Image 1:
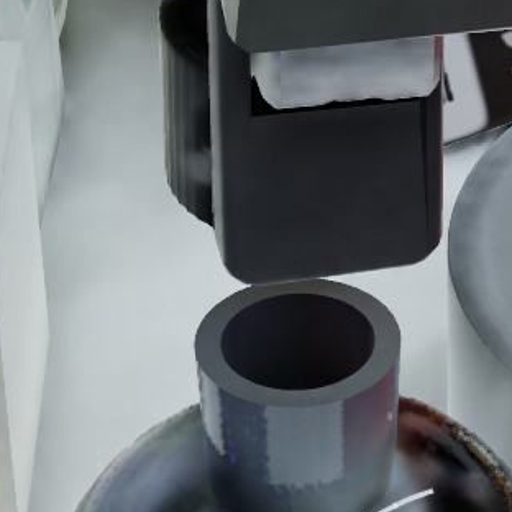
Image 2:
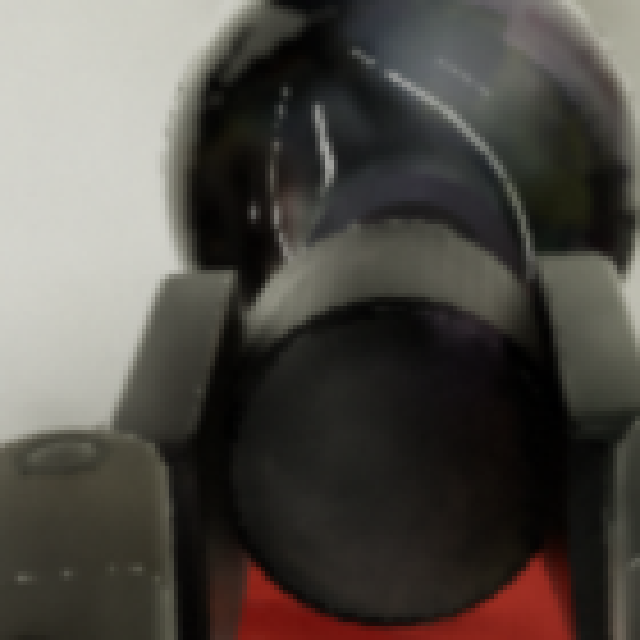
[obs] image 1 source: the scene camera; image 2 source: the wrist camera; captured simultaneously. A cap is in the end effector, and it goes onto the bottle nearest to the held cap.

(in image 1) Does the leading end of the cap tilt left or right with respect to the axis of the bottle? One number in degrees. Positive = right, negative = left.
1

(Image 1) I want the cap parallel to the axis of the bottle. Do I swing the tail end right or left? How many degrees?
right, 1°

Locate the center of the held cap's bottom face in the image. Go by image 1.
(295, 166)

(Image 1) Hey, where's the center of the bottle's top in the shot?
(297, 340)

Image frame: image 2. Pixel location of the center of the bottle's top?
(410, 281)

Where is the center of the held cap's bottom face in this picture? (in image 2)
(393, 372)

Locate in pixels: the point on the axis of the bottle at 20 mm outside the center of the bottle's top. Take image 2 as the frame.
(414, 350)

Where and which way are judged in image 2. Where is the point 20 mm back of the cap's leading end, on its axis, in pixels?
(396, 464)

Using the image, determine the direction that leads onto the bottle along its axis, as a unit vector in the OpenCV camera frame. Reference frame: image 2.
[-0.03, -0.16, 0.99]

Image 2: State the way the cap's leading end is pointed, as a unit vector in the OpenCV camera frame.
[-0.03, -0.14, 0.99]

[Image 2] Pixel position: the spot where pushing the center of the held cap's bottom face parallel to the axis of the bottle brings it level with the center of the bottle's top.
(390, 284)

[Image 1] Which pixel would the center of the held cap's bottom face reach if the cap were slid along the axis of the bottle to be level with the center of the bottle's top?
(302, 351)
